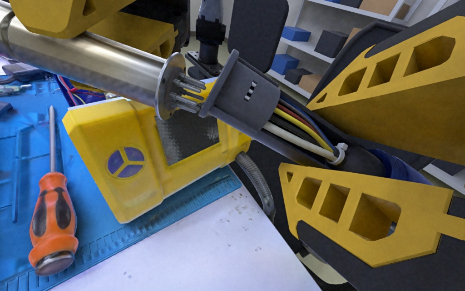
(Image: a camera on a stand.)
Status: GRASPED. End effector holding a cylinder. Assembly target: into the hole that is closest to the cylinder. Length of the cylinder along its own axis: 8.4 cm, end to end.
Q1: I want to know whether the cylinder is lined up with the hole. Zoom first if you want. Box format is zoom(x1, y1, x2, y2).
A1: zoom(50, 0, 250, 200)
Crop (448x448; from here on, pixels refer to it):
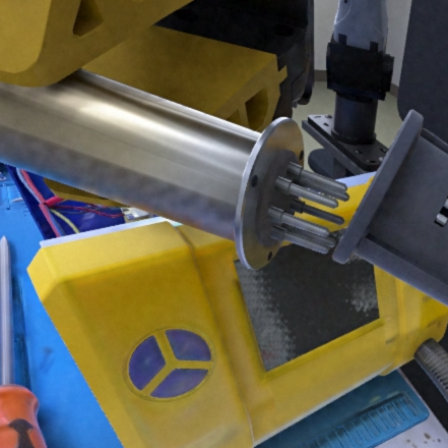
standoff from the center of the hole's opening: 0.20 cm
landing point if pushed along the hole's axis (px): (348, 226)
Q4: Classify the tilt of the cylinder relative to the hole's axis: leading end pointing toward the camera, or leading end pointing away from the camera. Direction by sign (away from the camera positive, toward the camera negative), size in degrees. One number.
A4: -8
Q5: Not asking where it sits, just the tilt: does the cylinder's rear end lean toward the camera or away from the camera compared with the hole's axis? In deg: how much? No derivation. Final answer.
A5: away, 8 degrees
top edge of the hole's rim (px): (397, 133)
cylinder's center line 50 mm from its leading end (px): (83, 131)
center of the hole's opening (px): (369, 186)
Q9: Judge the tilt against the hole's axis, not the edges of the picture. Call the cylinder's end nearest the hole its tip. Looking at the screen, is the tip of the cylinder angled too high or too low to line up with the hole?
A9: Too high
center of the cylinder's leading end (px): (339, 220)
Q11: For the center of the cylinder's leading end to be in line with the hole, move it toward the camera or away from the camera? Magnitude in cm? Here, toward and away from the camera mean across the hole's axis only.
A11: Unclear from this view: somewhere between 0.90 cm toward and 0.60 cm away. I'd look again from closer, or from another side.
